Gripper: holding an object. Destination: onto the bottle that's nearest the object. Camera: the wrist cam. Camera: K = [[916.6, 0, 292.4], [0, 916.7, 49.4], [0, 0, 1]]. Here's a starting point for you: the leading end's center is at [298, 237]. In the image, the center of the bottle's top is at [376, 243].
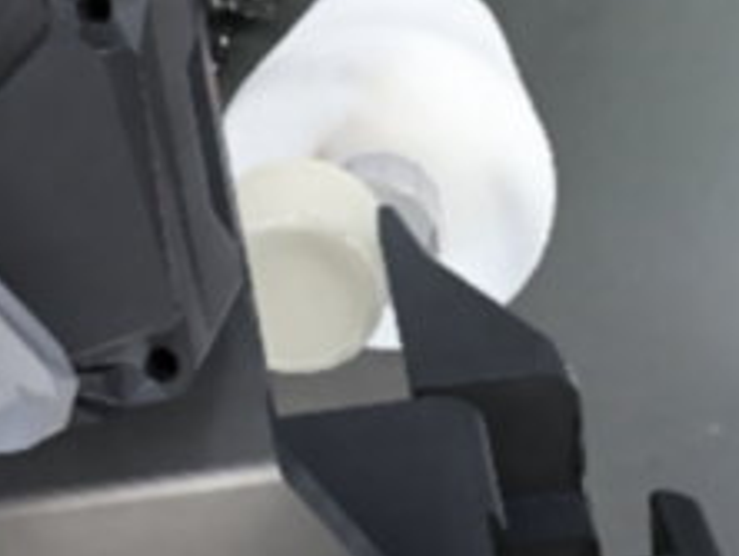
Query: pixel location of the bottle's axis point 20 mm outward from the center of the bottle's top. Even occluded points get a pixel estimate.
[372, 281]
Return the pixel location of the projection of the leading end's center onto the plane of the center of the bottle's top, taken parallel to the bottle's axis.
[304, 220]
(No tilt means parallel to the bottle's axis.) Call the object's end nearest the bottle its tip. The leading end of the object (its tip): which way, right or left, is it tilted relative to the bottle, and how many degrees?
Left, 6°
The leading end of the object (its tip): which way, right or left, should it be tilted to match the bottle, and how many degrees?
Right, 6°
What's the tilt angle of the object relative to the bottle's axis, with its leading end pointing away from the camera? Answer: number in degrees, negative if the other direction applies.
-5
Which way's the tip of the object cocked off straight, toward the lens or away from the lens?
Toward
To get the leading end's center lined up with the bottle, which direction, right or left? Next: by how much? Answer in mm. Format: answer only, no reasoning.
Right, 17.7 mm
